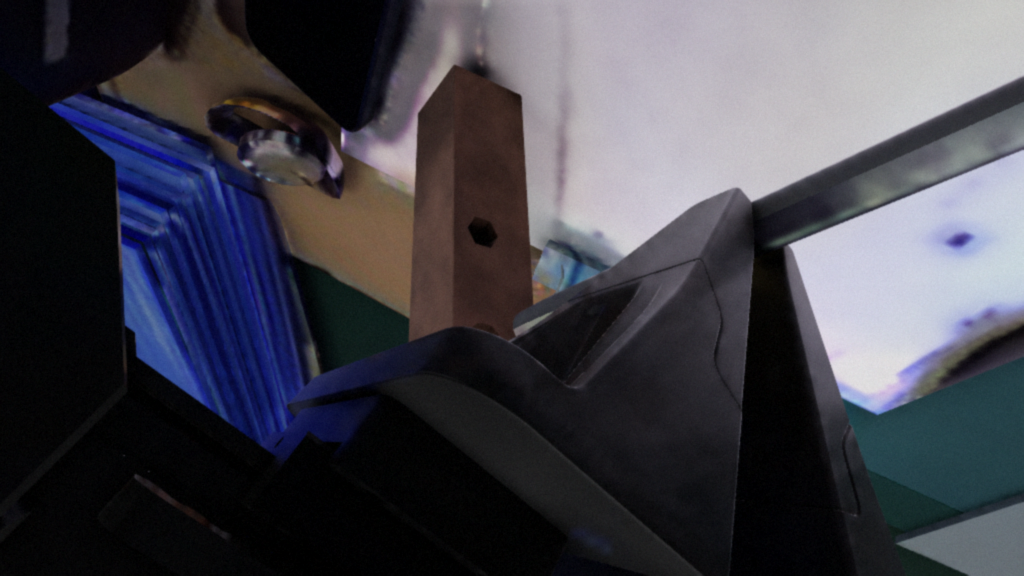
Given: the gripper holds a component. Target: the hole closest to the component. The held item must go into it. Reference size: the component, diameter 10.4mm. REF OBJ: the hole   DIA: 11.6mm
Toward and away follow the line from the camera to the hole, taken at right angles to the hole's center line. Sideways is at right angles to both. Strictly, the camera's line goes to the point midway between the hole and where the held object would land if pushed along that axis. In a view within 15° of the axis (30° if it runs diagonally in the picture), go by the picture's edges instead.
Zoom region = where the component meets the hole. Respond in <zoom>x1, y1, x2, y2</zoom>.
<zoom>430, 300, 560, 430</zoom>
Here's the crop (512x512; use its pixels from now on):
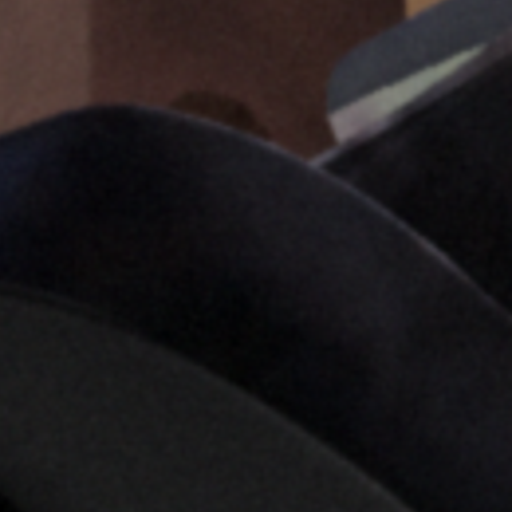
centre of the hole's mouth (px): (216, 164)
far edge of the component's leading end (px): (418, 91)
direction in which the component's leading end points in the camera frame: [-0.58, 0.31, 0.75]
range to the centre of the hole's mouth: 16.8 cm
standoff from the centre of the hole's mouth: 17.6 mm
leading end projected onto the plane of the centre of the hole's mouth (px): (236, 191)

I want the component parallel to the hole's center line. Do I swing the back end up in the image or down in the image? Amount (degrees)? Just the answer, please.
up, 3°

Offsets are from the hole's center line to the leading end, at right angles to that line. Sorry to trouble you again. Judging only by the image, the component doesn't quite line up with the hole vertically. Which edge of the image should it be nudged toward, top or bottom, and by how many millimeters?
Top, 2.4 mm

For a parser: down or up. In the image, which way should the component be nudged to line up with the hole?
up
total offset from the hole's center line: 2.5 mm
